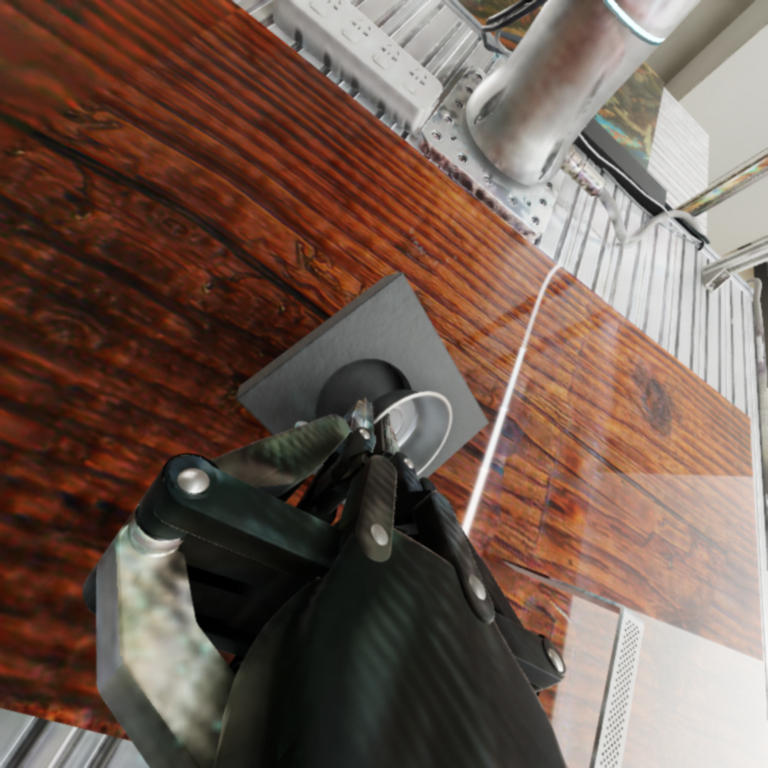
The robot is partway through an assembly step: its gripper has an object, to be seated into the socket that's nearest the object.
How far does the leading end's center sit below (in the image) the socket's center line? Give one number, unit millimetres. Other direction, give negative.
8.3
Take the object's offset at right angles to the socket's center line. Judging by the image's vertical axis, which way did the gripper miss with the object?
Down
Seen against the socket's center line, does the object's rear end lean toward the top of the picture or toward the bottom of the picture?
down
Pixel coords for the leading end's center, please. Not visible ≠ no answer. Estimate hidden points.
[385, 426]
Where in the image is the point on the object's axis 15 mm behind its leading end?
[398, 440]
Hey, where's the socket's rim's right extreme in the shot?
[413, 403]
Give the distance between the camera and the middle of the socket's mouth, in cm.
20.5 cm
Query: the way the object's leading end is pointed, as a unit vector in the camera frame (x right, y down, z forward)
[-0.55, -0.49, 0.68]
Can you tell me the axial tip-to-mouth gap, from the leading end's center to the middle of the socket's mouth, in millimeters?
12.4
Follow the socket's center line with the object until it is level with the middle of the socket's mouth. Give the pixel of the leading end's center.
[378, 419]
